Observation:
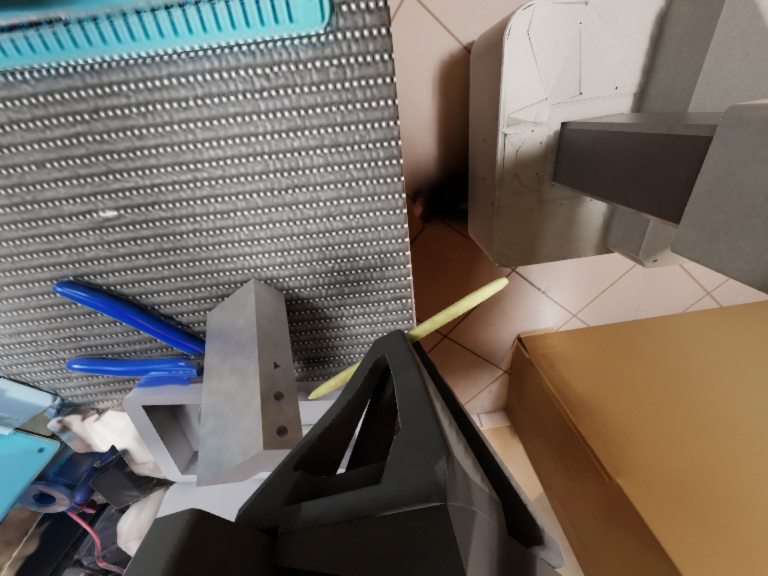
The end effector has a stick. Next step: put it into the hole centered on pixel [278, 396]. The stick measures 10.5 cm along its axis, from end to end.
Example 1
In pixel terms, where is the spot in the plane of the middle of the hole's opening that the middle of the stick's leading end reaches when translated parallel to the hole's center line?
(282, 413)

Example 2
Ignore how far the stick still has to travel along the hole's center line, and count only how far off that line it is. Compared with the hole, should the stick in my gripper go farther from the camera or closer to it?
It should go farther from the camera.

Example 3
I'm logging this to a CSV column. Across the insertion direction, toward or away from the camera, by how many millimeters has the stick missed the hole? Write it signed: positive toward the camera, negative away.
2.8

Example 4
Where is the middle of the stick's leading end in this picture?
(309, 398)

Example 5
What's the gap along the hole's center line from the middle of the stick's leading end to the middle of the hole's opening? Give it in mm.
17.7 mm

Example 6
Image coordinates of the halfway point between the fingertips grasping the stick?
(396, 340)

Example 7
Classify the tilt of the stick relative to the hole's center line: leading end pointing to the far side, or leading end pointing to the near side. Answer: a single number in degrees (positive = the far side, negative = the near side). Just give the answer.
0

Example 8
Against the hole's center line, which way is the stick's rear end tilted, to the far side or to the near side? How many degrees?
0°

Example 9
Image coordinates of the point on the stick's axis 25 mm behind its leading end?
(349, 374)

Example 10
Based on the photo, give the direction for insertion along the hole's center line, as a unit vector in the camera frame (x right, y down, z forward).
[-0.81, 0.53, 0.26]

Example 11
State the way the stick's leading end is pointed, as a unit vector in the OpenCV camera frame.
[-0.80, 0.54, 0.25]

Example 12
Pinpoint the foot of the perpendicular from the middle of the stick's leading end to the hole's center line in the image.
(304, 380)
